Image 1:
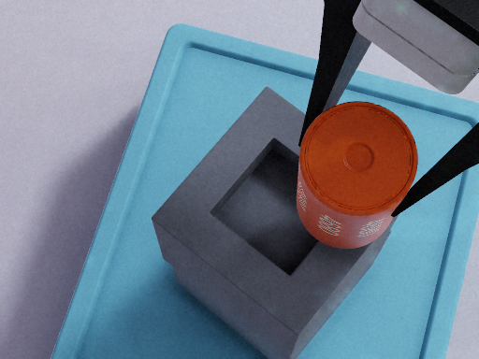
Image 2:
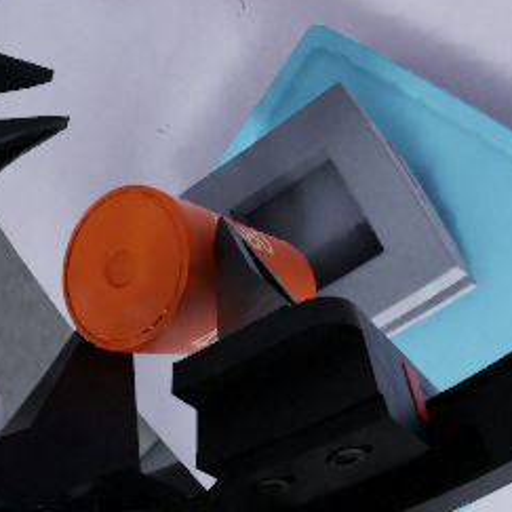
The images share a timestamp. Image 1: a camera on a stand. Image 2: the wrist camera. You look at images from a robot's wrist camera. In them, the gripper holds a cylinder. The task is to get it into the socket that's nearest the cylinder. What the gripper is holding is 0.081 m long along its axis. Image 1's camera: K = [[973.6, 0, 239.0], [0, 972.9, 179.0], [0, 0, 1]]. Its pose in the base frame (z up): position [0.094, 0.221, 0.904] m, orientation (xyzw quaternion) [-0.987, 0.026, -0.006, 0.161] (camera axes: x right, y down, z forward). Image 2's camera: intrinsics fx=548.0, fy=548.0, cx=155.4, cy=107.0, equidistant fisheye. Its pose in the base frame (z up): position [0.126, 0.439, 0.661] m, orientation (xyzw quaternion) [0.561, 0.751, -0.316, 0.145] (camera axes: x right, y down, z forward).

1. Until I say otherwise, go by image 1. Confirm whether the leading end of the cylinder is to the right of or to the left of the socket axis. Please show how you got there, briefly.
Leading end at (345, 200), socket at (281, 205)
Gap along the axis ≈ 10.9 mm
Pushed straight in, it lands at (343, 207)
Its miss has a component of 59.9 px to the right
Scale that way ≈ 2.08 px/mm
Offset = 59.9 / 2.08 = 28.8 mm
Answer: Right
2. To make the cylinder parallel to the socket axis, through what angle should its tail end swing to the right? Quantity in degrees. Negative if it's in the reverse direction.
1
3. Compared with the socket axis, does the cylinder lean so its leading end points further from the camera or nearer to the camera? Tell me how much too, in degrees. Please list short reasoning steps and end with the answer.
If it were straight, the cylinder would be seen about 18° from end-on
It's seen about 13° from end-on
Its tail end leans 18 - 13 = 5° nearer to the camera, so its leading end points further from the camera
Answer: Further, 5°
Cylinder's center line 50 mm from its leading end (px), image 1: (353, 175)
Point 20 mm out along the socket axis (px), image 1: (283, 192)
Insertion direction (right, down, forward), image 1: [0.00, 0.32, 0.95]
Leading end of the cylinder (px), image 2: (260, 296)
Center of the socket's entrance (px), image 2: (301, 229)
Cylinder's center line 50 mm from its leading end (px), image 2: (185, 281)
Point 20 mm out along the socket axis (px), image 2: (283, 223)
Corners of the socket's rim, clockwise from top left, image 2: (227, 210), (323, 144), (385, 250), (276, 315)
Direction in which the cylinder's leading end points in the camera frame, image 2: [0.62, 0.37, 0.69]
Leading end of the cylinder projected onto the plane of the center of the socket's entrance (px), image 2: (271, 297)
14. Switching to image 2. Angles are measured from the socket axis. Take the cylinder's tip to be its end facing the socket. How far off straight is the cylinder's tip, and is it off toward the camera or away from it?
4°, toward the camera
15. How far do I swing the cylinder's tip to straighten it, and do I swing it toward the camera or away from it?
4°, away from the camera
